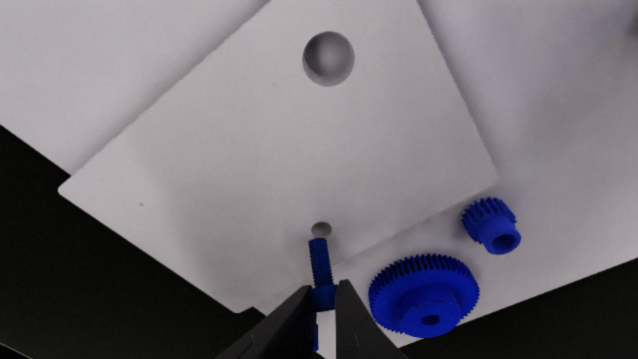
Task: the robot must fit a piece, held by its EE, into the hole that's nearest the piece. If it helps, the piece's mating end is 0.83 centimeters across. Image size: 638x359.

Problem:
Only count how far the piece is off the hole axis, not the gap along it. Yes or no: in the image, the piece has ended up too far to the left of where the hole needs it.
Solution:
Yes

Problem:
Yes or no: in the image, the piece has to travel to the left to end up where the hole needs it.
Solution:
No

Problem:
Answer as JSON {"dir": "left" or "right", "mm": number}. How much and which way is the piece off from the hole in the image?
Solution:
{"dir": "left", "mm": 2.0}

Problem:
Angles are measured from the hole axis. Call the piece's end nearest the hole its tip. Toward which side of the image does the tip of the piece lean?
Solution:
Left

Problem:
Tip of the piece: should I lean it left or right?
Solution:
Right.

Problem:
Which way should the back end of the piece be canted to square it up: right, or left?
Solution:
It should be canted left.

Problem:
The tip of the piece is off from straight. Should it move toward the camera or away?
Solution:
away

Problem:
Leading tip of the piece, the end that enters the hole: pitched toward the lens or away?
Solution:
Toward the lens
